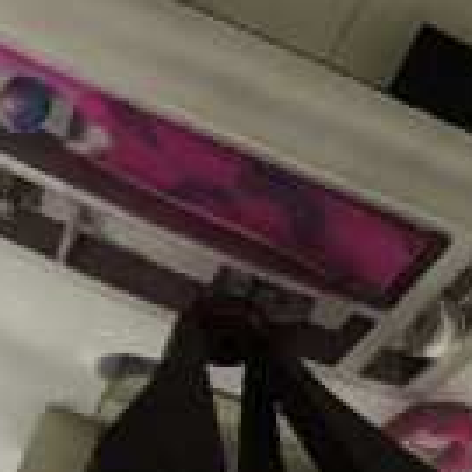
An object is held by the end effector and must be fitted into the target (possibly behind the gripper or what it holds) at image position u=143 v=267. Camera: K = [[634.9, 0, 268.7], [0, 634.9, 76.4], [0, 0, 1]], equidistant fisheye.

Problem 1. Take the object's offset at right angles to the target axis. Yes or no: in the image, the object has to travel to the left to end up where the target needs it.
Yes
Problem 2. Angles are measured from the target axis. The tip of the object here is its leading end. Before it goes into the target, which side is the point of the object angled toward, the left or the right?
It's angled toward the left.
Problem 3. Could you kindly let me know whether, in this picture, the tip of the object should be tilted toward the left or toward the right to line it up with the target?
The tip should be tilted toward the right.
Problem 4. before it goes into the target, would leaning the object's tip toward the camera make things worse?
no
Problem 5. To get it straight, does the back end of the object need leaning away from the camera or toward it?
Away from the camera
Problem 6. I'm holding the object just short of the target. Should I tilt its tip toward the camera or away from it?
Toward the camera.
